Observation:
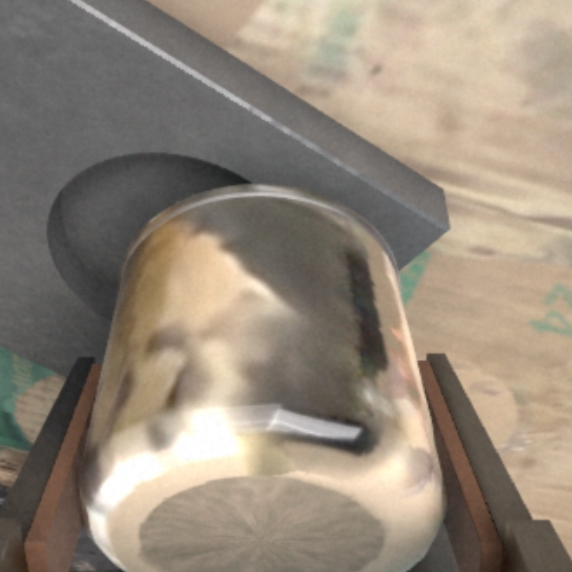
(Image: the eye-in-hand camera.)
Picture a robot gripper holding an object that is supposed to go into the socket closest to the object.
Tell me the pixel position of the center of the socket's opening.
(173, 259)

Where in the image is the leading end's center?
(257, 288)

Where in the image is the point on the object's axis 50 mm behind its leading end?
(259, 485)

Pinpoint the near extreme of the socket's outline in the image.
(191, 157)

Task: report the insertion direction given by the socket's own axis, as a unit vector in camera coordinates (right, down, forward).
[0.15, -0.59, 0.79]

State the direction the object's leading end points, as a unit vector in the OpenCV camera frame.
[0.03, -0.59, 0.81]

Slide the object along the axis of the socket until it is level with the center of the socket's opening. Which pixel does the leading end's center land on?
(264, 243)

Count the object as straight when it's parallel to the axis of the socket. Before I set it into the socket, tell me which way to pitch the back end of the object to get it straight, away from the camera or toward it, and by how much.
Away from the camera by 2°

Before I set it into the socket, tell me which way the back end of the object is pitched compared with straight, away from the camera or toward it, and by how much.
Toward the camera by 2°

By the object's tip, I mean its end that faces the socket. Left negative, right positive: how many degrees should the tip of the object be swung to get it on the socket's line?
6°

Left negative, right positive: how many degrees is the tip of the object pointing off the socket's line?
-6°

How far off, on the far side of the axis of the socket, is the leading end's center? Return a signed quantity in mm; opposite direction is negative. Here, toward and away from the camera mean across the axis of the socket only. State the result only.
-13

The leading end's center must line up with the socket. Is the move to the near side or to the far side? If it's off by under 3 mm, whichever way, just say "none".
Far side
